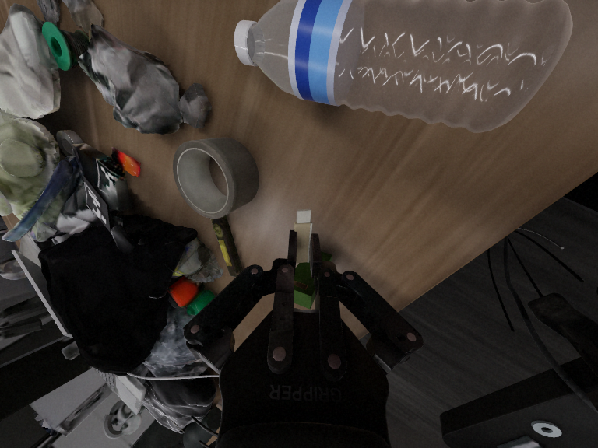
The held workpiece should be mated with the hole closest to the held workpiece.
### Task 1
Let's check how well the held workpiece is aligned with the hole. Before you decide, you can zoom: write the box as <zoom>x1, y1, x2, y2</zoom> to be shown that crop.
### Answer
<zoom>250, 190, 360, 300</zoom>
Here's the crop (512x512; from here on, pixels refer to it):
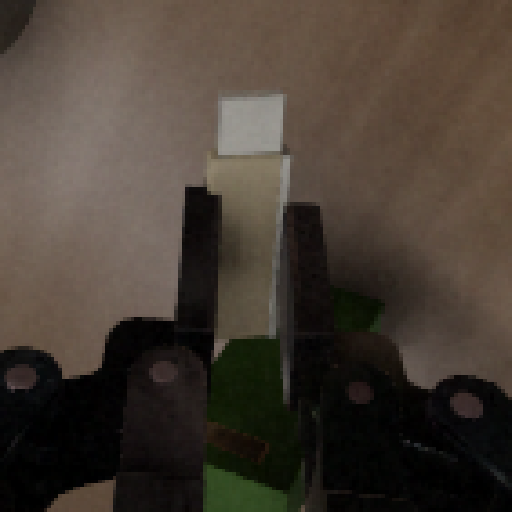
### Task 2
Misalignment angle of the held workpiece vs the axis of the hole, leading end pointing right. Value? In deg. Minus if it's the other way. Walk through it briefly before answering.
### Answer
Leading end at (238, 333)
50 mm back along its center line: (250, 121)
If it were straight, that would be at (256, 118)
The difference has a component of 6.4 px left
At about 5.48 px/mm, that's 6.4 / 5.48 = 1.2 mm
Its tail end leans asin(1.2 / 50) = 1° that way, so its leading end points right
Answer: 1
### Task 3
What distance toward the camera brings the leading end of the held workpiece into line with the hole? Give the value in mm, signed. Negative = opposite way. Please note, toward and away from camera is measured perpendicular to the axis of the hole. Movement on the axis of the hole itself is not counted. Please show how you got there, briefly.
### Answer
Leading end at (238, 333), hole at (227, 439)
Gap along the axis ≈ 28.6 mm
Pushed straight in, it lands at (229, 435)
Its miss has a component of 4.1 px away from the camera
Scale that way ≈ 3.27 px/mm
Offset = 4.1 / 3.27 = 1.3 mm
Answer: 1.3
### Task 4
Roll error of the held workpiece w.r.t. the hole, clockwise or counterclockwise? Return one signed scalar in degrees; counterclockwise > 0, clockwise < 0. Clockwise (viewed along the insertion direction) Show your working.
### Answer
Across its leading end, its midline runs from (201, 337) to (274, 330)
Matched to the hole, that would run from (204, 323) to (272, 344)
So it's rolled about 35° counterclockwise
Answer: 35
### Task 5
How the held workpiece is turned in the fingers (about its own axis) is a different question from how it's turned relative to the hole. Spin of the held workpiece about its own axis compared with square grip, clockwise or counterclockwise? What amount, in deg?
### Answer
Counterclockwise, 12 degrees
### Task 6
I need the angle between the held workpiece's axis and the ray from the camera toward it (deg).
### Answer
50 degrees
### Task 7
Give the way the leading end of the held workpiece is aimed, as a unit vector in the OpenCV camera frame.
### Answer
[-0.04, 0.87, 0.49]
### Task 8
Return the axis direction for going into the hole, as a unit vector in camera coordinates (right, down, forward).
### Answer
[-0.06, 0.88, 0.47]
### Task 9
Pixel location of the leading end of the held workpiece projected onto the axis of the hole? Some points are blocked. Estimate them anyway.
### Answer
(236, 337)
